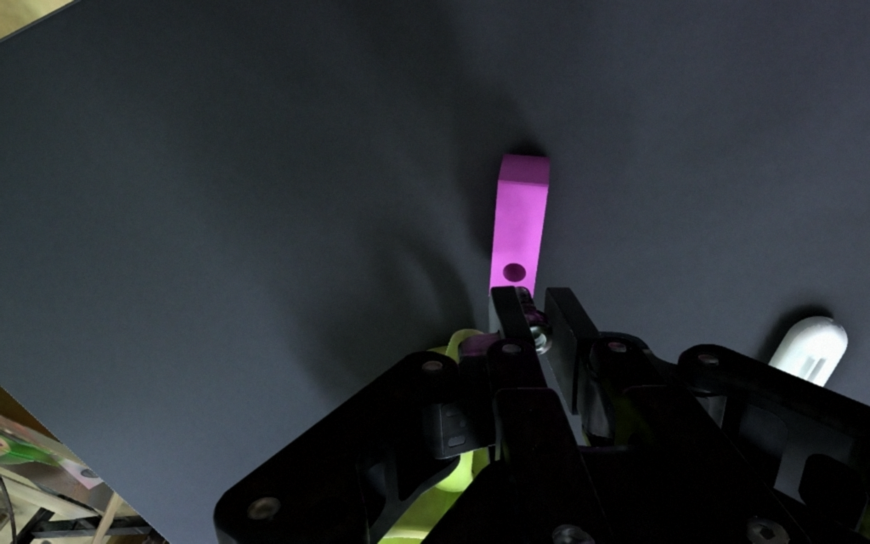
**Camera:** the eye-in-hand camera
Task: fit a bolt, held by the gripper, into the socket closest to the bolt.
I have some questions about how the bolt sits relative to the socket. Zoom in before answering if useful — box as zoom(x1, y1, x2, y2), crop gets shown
zoom(470, 250, 590, 370)
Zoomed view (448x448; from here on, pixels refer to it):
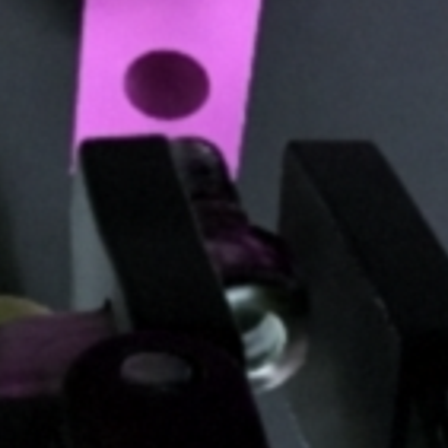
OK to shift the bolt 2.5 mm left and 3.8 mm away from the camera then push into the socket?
No. Tilt the bolt's rear end 14° left and 5° away from the camera, pivoting on its leading end. Then make that move, and guide it straight in.
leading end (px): x=183, y=172
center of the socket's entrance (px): x=166, y=85
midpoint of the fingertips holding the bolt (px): x=213, y=245
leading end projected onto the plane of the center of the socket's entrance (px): x=195, y=56
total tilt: 15°
